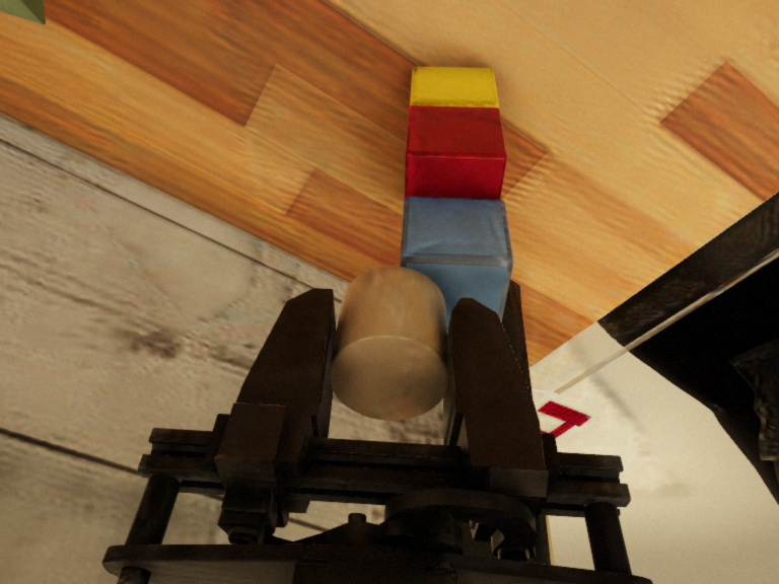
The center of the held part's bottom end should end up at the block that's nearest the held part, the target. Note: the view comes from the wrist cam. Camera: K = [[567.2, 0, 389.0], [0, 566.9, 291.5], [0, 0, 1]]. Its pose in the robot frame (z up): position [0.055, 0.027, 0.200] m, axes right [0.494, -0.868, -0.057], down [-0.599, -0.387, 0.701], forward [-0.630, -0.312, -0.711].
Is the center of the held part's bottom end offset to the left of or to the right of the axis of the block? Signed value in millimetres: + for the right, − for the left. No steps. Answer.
-16.6

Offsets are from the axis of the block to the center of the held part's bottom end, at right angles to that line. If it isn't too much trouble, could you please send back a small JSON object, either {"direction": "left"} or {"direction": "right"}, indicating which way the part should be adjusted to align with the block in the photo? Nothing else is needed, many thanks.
{"direction": "right"}

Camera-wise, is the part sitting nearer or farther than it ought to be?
farther

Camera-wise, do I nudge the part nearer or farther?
nearer

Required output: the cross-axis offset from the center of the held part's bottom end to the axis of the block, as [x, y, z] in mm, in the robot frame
[10.1, -13.3, 0.0]

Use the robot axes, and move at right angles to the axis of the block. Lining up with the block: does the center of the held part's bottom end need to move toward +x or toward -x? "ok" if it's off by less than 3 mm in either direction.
+x

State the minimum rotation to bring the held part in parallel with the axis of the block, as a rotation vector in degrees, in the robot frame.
[3, -7, 0]

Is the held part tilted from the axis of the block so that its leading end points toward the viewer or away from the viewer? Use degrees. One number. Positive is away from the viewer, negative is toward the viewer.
+7.7
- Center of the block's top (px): [452, 298]
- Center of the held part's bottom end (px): [393, 307]
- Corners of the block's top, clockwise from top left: [399, 257], [515, 261], [499, 334], [398, 330]
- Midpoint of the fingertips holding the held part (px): [392, 318]
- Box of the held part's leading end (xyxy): [342, 264, 445, 346]
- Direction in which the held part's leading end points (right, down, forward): [0.05, -0.60, 0.80]
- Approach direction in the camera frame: [0.06, -0.70, 0.71]
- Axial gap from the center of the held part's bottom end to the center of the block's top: 2.4 mm
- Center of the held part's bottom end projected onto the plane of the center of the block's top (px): [394, 301]
